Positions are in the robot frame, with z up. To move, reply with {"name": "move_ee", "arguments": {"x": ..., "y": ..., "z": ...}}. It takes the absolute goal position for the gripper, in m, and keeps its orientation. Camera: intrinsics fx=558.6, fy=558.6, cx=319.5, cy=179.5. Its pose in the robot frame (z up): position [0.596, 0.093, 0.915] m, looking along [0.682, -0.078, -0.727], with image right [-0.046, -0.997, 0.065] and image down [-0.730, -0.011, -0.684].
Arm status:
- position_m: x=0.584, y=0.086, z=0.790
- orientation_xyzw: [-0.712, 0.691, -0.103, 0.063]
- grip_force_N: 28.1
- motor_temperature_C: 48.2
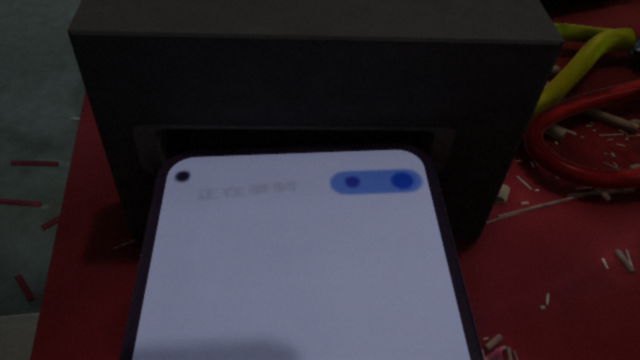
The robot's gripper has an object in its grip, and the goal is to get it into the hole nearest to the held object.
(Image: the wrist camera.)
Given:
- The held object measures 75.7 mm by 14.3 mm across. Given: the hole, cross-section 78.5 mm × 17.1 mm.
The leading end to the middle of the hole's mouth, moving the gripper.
{"name": "move_ee", "arguments": {"x": 0.585, "y": 0.086, "z": 0.792}}
